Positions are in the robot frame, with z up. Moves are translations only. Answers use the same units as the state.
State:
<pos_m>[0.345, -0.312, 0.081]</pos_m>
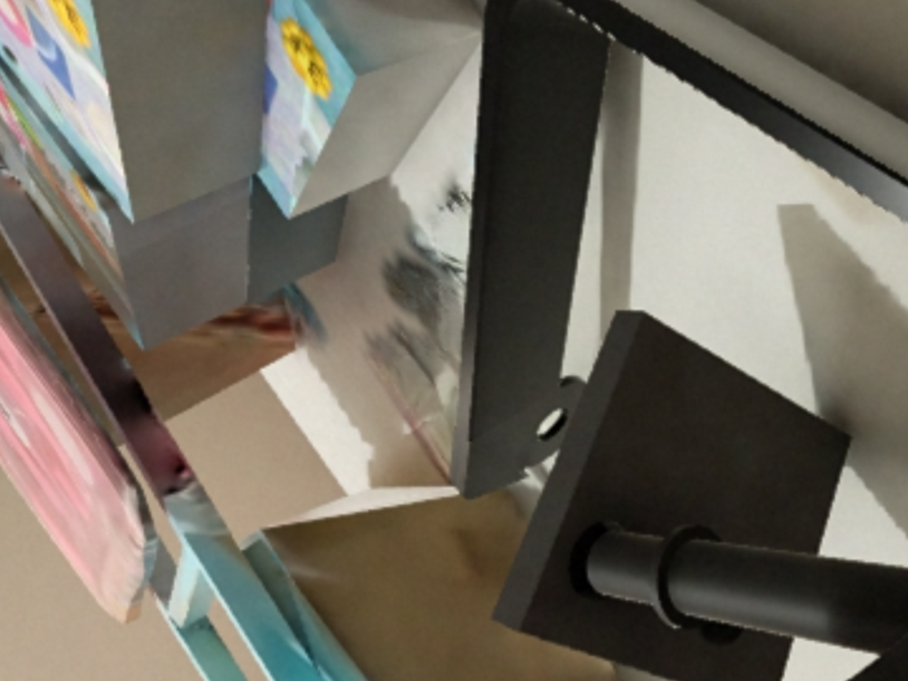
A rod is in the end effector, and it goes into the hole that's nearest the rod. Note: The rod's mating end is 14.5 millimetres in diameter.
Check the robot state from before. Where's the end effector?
[0.345, -0.312, 0.081]
